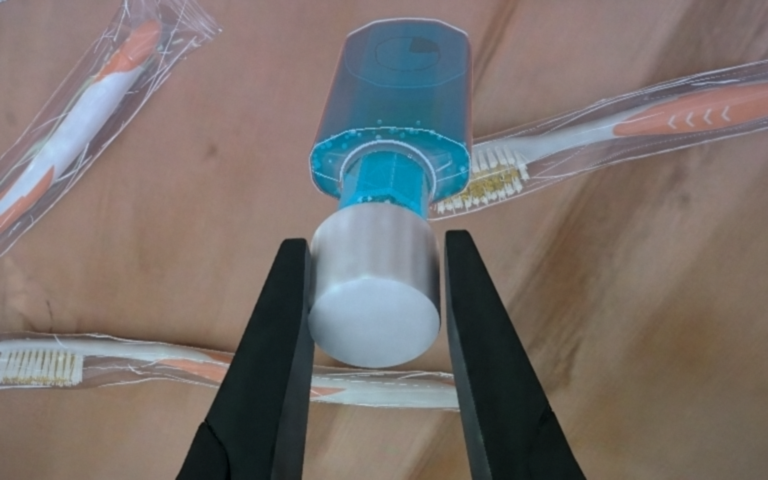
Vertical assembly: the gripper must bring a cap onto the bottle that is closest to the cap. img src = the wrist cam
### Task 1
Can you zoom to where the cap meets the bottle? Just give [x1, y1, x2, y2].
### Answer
[240, 50, 530, 340]
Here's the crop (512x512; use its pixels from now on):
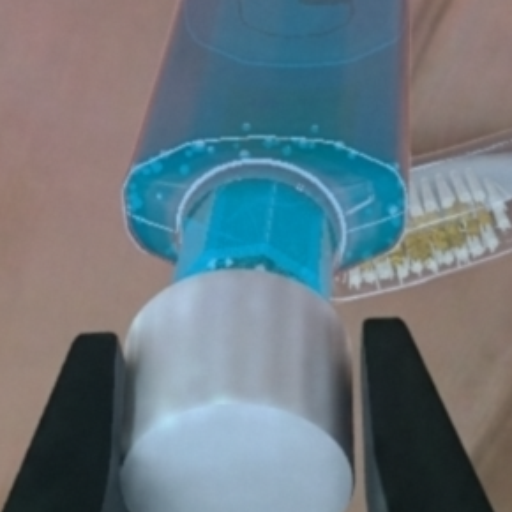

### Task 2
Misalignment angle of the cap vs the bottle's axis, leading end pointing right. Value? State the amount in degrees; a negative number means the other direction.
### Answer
-5

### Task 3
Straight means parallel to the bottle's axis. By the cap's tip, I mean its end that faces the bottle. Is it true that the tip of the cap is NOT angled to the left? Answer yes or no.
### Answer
no
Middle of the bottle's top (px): (249, 310)
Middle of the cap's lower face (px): (238, 354)
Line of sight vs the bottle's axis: 35 degrees

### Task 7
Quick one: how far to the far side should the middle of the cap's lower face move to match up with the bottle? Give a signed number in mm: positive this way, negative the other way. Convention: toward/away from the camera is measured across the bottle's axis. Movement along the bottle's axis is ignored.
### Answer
4.6

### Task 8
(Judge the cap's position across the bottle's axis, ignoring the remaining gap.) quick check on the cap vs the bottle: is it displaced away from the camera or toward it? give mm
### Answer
toward the camera, 4.6 mm
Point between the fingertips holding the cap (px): (235, 350)
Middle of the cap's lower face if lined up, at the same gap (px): (237, 390)
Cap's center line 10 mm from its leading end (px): (237, 424)
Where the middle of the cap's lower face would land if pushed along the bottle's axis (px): (251, 275)

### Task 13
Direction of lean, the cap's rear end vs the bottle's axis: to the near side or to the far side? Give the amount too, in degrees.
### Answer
6 degrees to the far side

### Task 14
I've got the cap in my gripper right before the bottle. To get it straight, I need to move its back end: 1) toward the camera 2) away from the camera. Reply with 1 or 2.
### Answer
1
